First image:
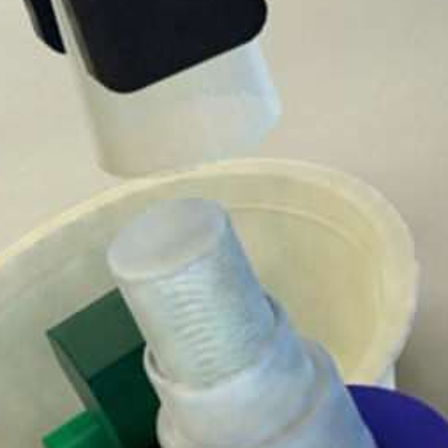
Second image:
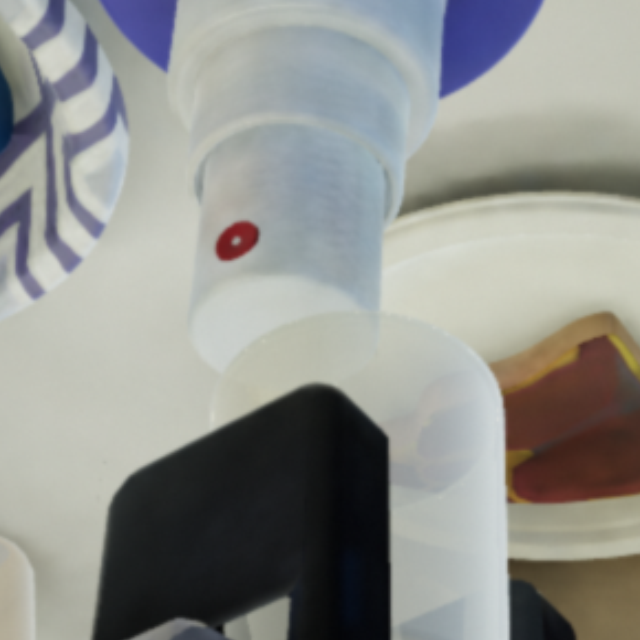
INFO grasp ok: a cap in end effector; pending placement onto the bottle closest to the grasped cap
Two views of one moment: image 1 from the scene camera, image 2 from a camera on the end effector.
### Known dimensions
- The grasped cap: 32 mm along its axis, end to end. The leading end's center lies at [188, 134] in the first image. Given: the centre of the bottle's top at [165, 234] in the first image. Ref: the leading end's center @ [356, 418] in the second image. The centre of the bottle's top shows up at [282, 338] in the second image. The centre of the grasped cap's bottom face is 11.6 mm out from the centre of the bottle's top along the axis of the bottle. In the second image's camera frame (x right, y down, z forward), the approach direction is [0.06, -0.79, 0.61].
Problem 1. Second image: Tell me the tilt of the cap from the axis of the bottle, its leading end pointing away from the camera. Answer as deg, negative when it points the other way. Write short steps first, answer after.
Leading end at [356, 418]
10 mm back along its center line: [357, 507]
If it were straight, that would be at [350, 519]
The difference has a component of 11.6 px closer to the camera
At about 6.76 px/mm, that's 11.6 / 6.76 = 1.7 mm
Its back end leans asin(1.7 / 10) = 10° that way, so its leading end points farther from the camera
Answer: 10

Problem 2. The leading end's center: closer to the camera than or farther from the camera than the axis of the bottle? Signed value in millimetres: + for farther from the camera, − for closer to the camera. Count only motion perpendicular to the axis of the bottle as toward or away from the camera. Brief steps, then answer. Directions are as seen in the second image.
The second image: leading end at [356, 418], bottle at [282, 338]
The first image: leading end at [188, 134], bottle at [165, 234]
Let g be the gap along the axis, d the offset away from the second image's camera, and s the offset to the right in the second image
s ≈ 6.9 mm
In the second image it looks 6.1 mm out along the axis: 0.79 g + 0.61 d - 0.02 s = 6.1
In the first image it looks 10.2 mm out along the axis: 0.86 g - 0.44 d - 0.27 s = 10.2
Solving: g = 11.6 mm, d = -4.8 mm
Answer: -4.8

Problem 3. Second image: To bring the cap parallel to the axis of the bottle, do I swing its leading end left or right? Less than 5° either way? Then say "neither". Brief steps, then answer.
Leading end at [356, 418]
10 mm back along its center line: [357, 507]
If it were straight, that would be at [350, 519]
The difference has a component of 6.0 px right
At about 12.51 px/mm, that's 6.0 / 12.51 = 0.5 mm
Its back end leans asin(0.5 / 10) = 3° that way, so its leading end points left
Answer: neither

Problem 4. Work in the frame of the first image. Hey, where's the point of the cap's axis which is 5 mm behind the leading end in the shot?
[177, 99]

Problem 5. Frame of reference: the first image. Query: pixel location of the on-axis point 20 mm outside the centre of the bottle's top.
[104, 113]

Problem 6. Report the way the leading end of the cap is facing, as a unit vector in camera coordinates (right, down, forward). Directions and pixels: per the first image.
[0.31, 0.88, 0.35]

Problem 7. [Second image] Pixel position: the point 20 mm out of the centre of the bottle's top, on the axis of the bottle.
[264, 528]

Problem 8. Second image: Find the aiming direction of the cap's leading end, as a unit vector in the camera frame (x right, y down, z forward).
[0.00, -0.68, 0.74]

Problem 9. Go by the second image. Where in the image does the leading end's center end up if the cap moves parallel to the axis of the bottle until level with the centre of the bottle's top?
[363, 310]

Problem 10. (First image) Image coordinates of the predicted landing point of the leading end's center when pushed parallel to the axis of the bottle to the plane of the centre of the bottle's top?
[221, 204]

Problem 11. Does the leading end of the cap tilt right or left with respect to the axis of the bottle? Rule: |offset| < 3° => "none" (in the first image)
left
